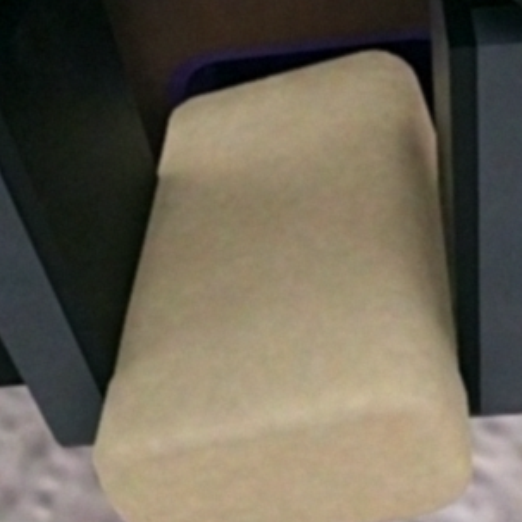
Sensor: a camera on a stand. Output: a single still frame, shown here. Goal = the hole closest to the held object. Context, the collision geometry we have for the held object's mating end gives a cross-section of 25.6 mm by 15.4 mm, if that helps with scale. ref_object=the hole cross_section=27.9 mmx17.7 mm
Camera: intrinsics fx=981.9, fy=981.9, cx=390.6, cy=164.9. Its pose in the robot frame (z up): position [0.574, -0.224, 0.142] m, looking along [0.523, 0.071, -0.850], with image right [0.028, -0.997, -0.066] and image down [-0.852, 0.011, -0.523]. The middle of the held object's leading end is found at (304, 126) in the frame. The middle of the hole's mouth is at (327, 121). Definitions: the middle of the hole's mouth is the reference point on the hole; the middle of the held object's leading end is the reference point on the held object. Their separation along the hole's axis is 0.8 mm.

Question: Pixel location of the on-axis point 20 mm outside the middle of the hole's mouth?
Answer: (329, 260)
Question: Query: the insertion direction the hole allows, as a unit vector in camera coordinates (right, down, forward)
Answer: [-0.06, -0.64, 0.77]
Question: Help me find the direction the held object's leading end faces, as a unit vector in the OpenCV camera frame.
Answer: [-0.03, -0.63, 0.78]
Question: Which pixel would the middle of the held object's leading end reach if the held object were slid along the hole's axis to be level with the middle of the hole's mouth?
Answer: (304, 121)
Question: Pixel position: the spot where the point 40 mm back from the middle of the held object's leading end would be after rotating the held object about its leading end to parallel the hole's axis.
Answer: (298, 471)
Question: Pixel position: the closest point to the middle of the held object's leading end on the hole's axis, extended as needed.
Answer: (328, 126)
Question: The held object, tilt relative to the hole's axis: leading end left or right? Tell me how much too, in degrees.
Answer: Right, 1°
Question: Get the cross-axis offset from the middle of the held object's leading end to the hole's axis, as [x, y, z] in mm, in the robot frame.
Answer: [0.2, -2.3, -0.3]
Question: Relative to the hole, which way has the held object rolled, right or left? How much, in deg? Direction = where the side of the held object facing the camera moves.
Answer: Left, 11°
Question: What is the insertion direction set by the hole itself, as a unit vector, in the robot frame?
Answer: [0.94, 0.10, -0.31]
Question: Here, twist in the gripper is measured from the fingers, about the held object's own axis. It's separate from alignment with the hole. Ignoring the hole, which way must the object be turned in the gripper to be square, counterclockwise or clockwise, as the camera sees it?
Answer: It must be turned clockwise in the gripper.
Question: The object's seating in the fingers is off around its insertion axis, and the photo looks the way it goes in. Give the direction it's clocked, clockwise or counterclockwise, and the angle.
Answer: counterclockwise, 11°
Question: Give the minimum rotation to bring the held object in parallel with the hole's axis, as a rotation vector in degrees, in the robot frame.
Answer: [0, -1, 1]
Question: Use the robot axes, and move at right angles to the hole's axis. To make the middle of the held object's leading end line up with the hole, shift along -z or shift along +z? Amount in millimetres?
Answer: 0 mm
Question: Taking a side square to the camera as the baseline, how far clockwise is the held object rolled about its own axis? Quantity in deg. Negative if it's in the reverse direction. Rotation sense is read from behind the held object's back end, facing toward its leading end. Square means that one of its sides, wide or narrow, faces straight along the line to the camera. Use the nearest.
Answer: -22
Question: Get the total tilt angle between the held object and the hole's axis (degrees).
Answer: 2°
